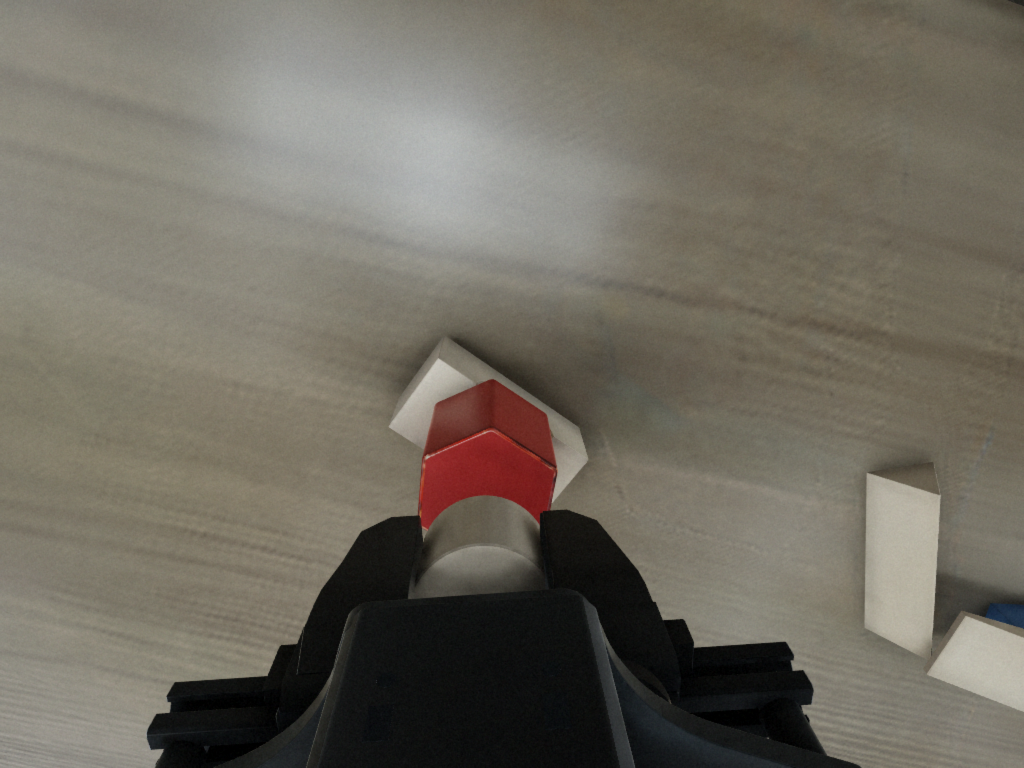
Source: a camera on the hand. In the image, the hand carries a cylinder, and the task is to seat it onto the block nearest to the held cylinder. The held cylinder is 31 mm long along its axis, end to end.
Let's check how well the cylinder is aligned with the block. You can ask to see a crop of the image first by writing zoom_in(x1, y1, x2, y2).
zoom_in(330, 310, 730, 710)
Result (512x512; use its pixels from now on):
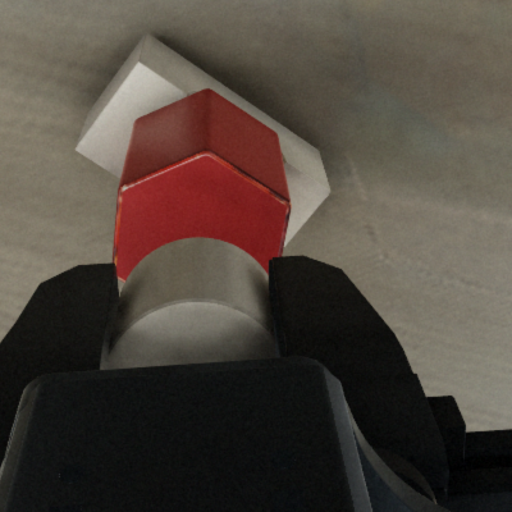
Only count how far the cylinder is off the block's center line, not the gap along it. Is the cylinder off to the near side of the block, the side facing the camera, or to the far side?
near
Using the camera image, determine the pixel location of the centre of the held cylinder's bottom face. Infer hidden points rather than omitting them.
(198, 313)
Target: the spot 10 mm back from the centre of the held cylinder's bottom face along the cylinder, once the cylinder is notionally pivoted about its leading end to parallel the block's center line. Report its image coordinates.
(197, 347)
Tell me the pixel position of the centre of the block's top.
(200, 240)
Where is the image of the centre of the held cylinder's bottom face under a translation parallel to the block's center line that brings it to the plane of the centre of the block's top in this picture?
(200, 229)
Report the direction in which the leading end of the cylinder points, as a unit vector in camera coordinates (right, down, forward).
[-0.03, -0.13, 0.99]
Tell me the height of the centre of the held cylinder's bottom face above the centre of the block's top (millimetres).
31.9
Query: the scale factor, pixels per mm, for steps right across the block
4.6
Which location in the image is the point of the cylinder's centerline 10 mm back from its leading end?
(198, 336)
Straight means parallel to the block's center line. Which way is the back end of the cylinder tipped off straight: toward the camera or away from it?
The back end is tipped toward the camera.
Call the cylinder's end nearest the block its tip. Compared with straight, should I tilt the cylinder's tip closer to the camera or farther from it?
Closer to the camera.
